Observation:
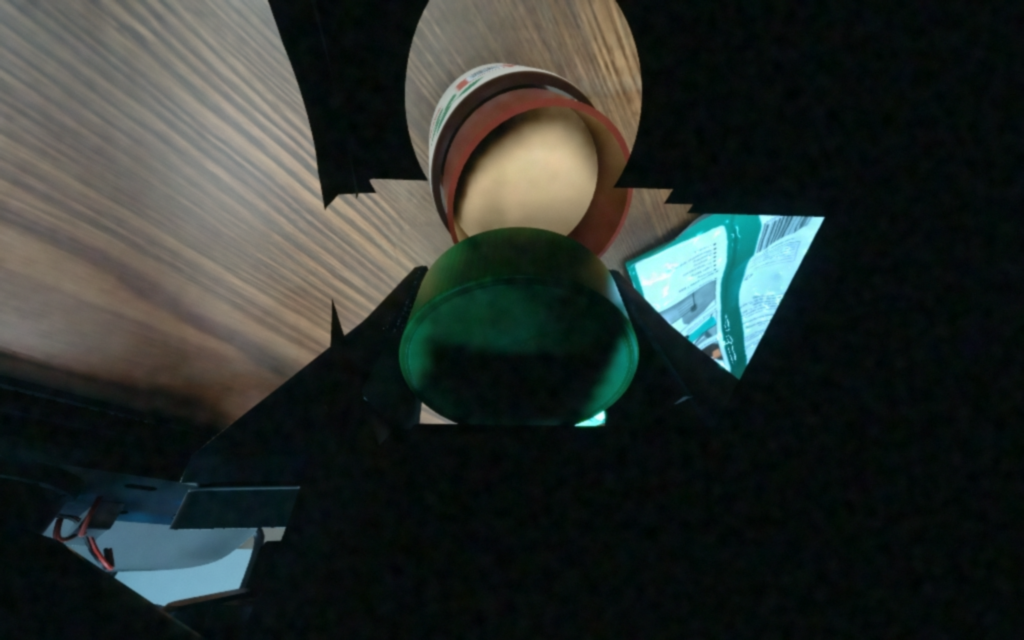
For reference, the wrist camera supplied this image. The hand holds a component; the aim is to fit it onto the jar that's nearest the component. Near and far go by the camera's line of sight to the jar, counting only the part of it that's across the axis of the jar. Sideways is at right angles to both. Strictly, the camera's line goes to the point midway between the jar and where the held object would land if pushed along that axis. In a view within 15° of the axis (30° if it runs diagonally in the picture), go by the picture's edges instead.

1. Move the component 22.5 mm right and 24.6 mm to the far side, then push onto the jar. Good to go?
Not yet. That move goes the wrong way. Tilt the component's back end 11° right and 7° to the far side, pivoting on its leading end. Move the component 22.5 mm right and 24.6 mm to the near side. Then guide it straight on.
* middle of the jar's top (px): (543, 213)
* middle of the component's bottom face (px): (517, 320)
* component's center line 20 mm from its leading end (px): (518, 364)
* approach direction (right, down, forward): [-0.21, -0.65, 0.72]
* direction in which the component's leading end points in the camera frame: [0.01, -0.65, 0.76]
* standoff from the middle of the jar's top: 12.6 mm
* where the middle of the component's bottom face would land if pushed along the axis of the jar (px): (510, 298)
